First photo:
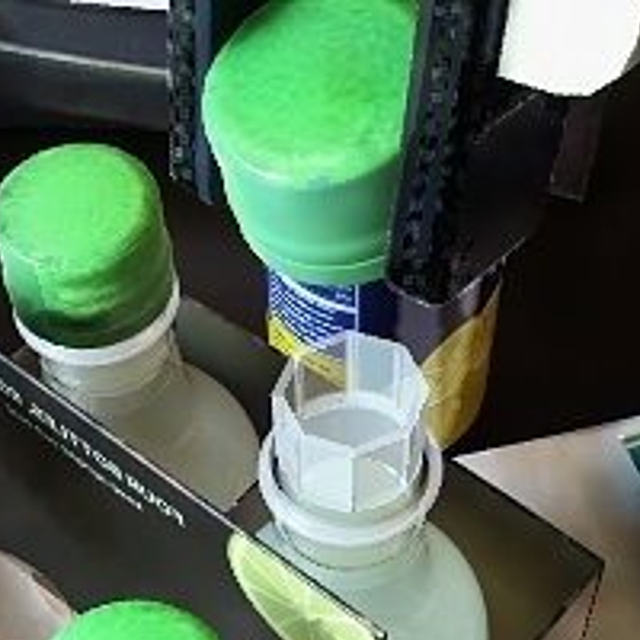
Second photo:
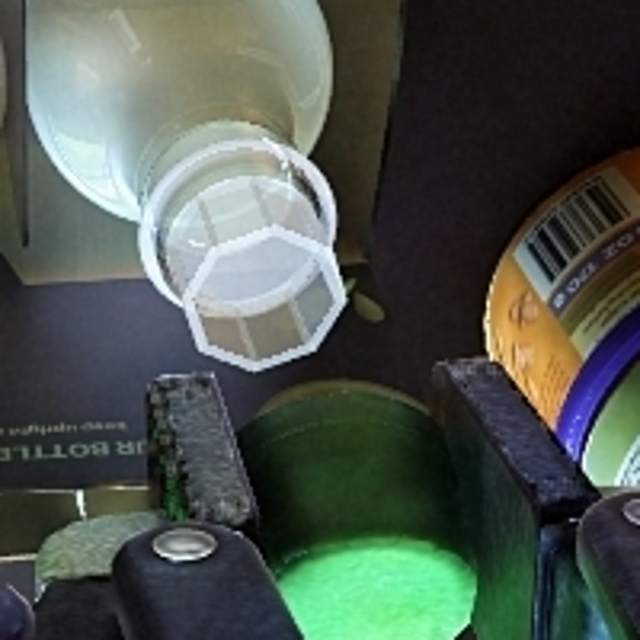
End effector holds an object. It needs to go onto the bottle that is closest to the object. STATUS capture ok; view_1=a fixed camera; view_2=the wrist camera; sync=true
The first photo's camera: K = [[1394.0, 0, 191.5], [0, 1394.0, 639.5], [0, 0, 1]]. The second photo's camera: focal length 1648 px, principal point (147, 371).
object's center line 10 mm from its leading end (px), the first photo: (334, 125)
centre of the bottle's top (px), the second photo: (264, 299)
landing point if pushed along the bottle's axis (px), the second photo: (261, 298)
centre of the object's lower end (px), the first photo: (351, 184)

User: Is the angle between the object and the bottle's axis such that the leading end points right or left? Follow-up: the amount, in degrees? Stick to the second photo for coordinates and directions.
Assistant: 7.0° right

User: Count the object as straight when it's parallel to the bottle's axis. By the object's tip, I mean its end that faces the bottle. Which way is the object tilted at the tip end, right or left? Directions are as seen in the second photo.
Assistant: Right
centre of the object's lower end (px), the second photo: (328, 476)
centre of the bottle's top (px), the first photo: (350, 391)
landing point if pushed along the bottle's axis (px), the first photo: (349, 388)
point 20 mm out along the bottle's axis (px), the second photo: (298, 390)

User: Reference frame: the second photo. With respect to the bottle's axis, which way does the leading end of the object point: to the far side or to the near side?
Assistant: near side

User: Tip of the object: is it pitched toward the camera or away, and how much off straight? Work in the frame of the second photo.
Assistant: Toward, 11.2°
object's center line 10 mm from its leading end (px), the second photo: (344, 552)
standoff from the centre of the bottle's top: 36.4 mm
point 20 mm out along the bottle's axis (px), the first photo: (351, 289)
